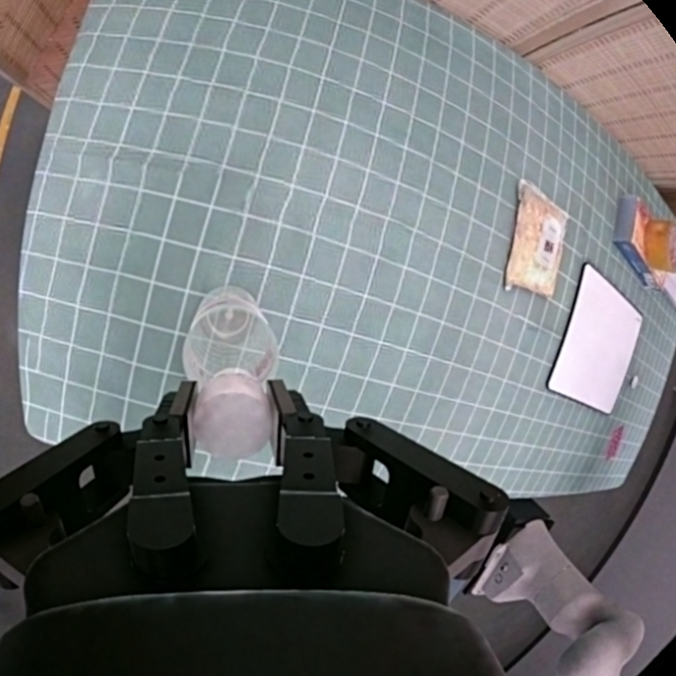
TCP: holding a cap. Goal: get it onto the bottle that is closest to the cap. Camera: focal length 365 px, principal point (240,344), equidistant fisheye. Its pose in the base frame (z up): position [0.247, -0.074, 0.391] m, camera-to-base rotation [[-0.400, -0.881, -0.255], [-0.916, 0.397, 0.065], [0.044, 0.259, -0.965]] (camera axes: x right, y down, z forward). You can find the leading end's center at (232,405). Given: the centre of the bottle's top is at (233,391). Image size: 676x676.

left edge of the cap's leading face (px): (197,407)
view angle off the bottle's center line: 23°
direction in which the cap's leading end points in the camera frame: [-0.03, -0.26, 0.96]
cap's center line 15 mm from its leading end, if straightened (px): (233,421)
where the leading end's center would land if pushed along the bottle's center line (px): (231,383)
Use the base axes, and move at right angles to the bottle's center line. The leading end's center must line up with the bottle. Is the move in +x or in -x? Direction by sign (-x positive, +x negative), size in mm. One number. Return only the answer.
4.9
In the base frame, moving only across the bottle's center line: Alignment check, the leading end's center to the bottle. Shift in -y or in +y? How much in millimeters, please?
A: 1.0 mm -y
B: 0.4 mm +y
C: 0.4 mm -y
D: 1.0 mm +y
D
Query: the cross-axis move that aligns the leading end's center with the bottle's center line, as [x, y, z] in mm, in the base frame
[-4.9, 1.0, 0.0]
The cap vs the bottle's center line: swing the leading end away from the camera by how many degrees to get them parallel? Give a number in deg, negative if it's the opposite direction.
0
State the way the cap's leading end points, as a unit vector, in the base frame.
[0.00, -0.01, -1.00]
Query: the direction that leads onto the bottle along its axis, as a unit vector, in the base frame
[0.00, 0.00, -1.00]
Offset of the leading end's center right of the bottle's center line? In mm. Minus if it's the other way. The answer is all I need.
-0.8
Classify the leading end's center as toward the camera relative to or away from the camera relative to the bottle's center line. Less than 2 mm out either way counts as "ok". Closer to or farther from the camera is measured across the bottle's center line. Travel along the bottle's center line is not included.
toward
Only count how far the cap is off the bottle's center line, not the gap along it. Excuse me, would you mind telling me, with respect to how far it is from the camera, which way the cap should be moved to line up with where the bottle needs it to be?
Farther from the camera
